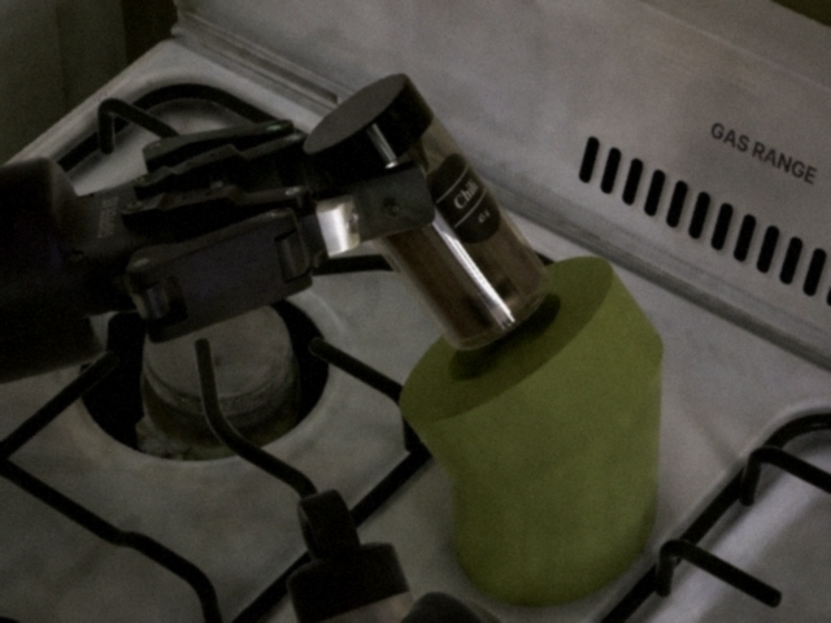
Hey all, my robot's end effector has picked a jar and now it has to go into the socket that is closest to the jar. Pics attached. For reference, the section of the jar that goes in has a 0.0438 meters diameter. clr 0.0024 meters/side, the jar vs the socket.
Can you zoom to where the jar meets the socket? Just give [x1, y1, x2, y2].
[210, 0, 670, 460]
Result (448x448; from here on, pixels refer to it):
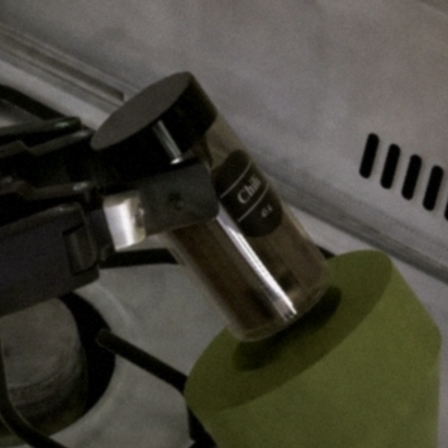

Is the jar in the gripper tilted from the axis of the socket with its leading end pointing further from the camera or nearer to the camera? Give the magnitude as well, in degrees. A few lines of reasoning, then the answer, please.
If it were straight, the jar would be seen about 71° from end-on
It's seen about 70° from end-on
Its rear end leans 71 - 70 = 1° nearer to the camera, so its leading end points further from the camera
=> 1 deg further

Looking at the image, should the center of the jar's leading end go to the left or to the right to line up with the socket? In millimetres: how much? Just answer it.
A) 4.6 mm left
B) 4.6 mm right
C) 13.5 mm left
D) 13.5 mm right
A

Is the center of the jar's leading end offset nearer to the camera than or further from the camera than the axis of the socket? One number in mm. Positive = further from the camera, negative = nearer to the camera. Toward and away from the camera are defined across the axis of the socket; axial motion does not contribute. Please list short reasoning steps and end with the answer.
Leading end at [285, 305], socket at [285, 328]
Gap along the axis ≈ 10.5 mm
Pushed straight in, it lands at [301, 327]
Its miss has a component of 8.2 px nearer to the camera
Scale that way ≈ 0.93 px/mm
Offset = 8.2 / 0.93 = 8.8 mm
=> -8.8

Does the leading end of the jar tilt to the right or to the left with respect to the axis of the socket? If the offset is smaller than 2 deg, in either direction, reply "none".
none

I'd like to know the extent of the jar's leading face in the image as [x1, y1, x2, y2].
[236, 267, 334, 344]

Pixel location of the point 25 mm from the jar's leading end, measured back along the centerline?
[246, 252]

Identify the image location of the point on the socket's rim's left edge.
[232, 367]

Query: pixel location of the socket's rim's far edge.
[273, 310]

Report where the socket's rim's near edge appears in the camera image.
[299, 346]

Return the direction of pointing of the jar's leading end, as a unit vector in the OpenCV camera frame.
[0.57, 0.76, 0.32]
